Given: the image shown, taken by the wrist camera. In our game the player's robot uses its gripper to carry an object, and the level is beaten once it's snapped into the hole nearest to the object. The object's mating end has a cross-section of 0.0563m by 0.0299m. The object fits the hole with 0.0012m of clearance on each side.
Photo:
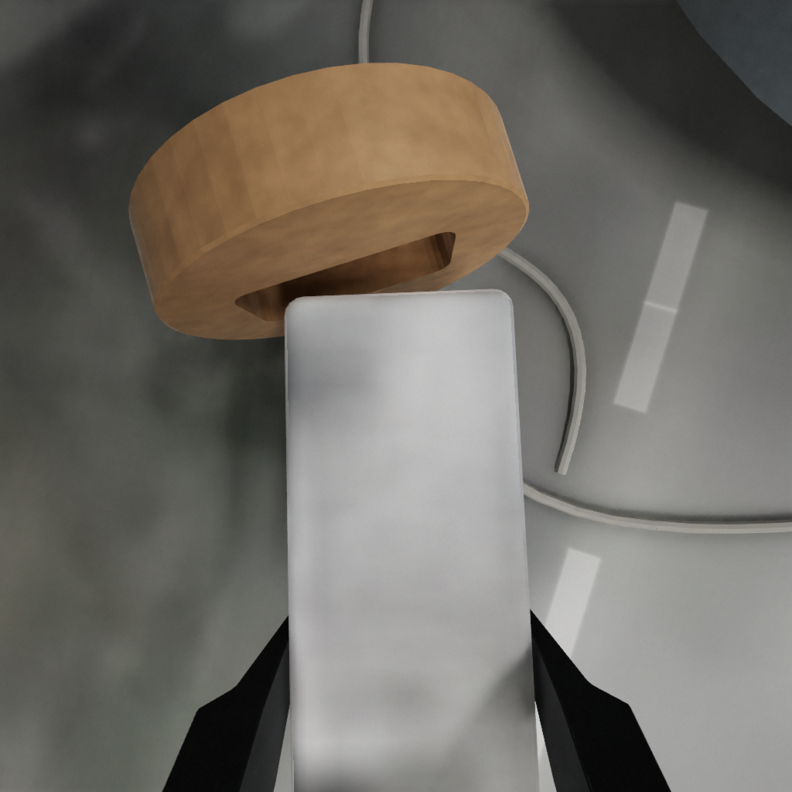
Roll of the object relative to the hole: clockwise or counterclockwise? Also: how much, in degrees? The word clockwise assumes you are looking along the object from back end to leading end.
clockwise, 1.4 degrees

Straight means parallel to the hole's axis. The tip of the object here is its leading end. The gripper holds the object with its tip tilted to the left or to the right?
The tip is tilted to the right.

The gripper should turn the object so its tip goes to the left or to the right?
So the tip goes to the left.

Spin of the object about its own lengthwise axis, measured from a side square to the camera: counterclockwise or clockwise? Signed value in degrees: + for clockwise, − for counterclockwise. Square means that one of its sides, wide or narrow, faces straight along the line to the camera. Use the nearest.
-0.8

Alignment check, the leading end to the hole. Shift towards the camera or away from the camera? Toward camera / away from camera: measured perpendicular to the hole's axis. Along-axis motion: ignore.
away

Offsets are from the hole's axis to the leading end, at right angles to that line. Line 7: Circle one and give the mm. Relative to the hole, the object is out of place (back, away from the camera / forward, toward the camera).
Forward, toward the camera, 3.4 mm

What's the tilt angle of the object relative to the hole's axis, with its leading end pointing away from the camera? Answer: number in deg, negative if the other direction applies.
3.1

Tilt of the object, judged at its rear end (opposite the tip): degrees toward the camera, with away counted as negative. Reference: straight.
3.1°

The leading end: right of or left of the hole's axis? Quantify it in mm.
right, 10.6 mm

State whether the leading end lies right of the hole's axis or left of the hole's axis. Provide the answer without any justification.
right

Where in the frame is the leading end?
(398, 304)

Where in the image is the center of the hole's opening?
(351, 282)

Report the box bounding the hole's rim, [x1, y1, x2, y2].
[227, 227, 458, 323]

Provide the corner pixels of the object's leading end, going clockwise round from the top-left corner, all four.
(286, 293), (509, 284), (490, 313), (310, 320)

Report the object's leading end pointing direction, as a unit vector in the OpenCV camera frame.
[-0.03, -1.00, 0.08]

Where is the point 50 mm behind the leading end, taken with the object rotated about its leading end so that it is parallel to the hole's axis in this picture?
(453, 484)

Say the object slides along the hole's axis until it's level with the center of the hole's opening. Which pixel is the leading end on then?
(387, 266)
